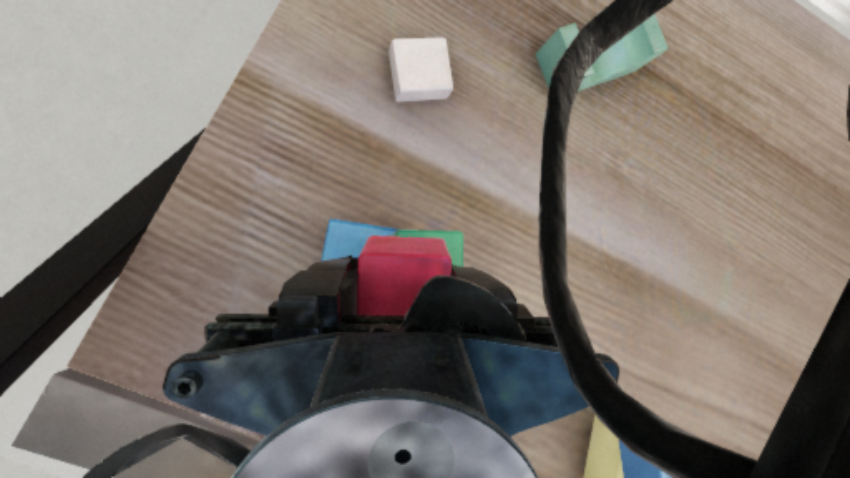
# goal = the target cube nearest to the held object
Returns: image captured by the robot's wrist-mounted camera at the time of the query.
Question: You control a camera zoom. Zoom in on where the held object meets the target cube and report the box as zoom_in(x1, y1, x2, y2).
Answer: zoom_in(250, 150, 510, 410)
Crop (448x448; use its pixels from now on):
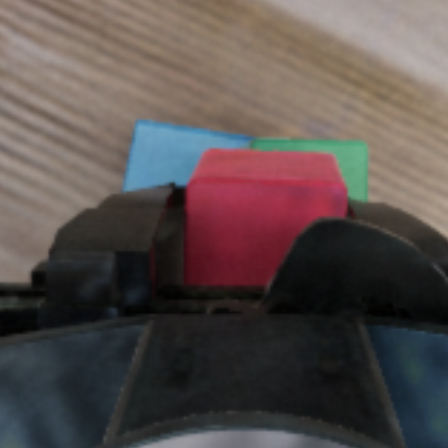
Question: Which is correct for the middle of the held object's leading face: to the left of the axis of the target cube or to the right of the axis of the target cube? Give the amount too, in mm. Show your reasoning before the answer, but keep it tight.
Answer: Leading end at (265, 215), target cube at (310, 199)
Gap along the axis ≈ 8.8 mm
Pushed straight on, it lands at (259, 214)
Its miss has a component of 50.5 px left
Scale that way ≈ 4.14 px/mm
Offset = 50.5 / 4.14 = 12.2 mm
=> 12.2 mm left
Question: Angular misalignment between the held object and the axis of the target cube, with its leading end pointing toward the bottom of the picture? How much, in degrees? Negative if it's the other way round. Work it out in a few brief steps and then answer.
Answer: Leading end at (265, 215)
20 mm back along its center line: (264, 242)
If it were straight, that would be at (280, 216)
The difference has a component of 26.2 px toward the bottom of the picture
At about 5.05 px/mm, that's 26.2 / 5.05 = 5.2 mm
Its back end leans asin(5.2 / 20) = 15° that way, so its leading end points toward the top of the picture
=> -15
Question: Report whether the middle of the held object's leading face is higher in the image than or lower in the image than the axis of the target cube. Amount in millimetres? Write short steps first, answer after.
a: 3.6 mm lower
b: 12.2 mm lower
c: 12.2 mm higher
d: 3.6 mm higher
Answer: Leading end at (265, 215), target cube at (310, 199)
Gap along the axis ≈ 8.8 mm
Pushed straight on, it lands at (259, 214)
Its miss has a component of 15.2 px toward the bottom of the picture
Scale that way ≈ 4.19 px/mm
Offset = 15.2 / 4.19 = 3.6 mm
=> a
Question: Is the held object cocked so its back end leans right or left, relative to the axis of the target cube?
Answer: Left
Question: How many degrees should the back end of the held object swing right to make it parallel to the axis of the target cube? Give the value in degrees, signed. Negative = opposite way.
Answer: 9
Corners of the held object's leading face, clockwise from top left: (201, 144), (336, 152), (326, 282), (196, 276)
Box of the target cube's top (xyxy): [247, 136, 369, 262]
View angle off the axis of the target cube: 12 degrees
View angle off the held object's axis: 16 degrees
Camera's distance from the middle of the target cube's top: 17.7 cm
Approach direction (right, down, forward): [-0.20, 0.07, 0.98]
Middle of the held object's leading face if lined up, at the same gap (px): (318, 199)
